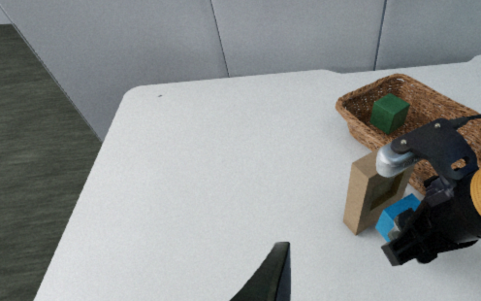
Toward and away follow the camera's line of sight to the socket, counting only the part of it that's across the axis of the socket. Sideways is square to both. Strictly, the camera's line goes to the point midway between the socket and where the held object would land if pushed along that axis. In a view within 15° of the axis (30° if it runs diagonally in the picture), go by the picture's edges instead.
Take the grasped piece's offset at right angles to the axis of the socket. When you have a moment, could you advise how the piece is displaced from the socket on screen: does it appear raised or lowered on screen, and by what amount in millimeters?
Lowered, 12.6 mm
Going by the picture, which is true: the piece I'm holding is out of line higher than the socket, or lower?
lower
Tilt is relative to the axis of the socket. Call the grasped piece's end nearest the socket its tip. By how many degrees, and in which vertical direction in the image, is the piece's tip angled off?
5° up
